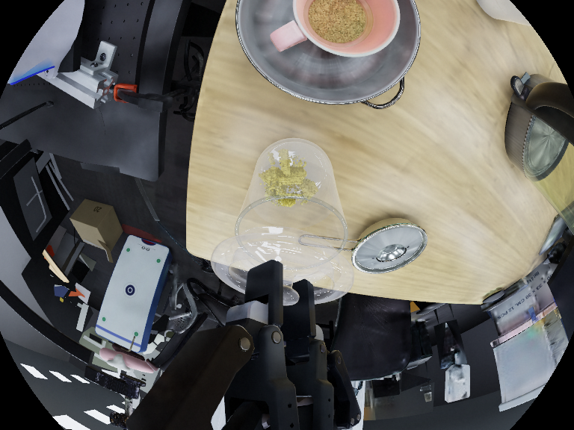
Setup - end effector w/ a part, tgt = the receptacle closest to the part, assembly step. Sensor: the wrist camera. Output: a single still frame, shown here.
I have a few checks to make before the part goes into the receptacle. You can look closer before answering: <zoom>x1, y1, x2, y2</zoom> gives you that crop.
<zoom>200, 80, 410, 290</zoom>
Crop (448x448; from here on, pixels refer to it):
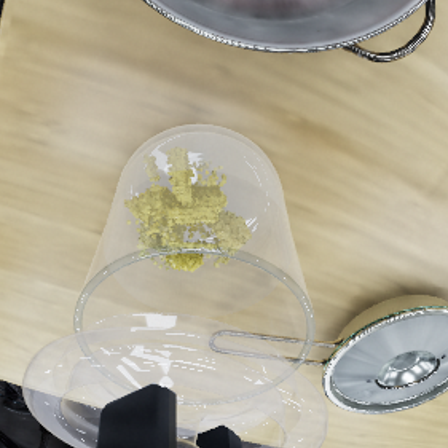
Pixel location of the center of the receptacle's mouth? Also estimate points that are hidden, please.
(193, 342)
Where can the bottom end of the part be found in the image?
(179, 381)
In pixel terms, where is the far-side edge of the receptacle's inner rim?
(189, 403)
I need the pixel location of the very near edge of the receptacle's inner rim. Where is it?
(199, 253)
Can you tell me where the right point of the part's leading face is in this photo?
(293, 394)
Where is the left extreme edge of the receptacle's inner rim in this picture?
(81, 335)
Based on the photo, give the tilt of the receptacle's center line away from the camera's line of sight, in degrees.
51 deg
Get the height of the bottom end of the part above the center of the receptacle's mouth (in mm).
23.4 mm
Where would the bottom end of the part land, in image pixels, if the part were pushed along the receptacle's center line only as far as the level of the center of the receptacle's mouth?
(183, 324)
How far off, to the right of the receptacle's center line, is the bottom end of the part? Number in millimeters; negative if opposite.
-4.0
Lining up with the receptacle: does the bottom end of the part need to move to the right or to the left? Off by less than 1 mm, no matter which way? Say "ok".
right
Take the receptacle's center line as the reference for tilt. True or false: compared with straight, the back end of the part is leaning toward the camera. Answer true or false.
false
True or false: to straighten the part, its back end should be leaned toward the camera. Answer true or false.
true
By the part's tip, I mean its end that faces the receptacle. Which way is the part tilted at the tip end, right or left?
Right
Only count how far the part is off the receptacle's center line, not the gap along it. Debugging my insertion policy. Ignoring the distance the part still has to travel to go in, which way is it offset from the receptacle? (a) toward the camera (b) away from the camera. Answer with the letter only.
a
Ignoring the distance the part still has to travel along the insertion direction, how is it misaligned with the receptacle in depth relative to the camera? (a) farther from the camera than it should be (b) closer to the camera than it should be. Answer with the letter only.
b
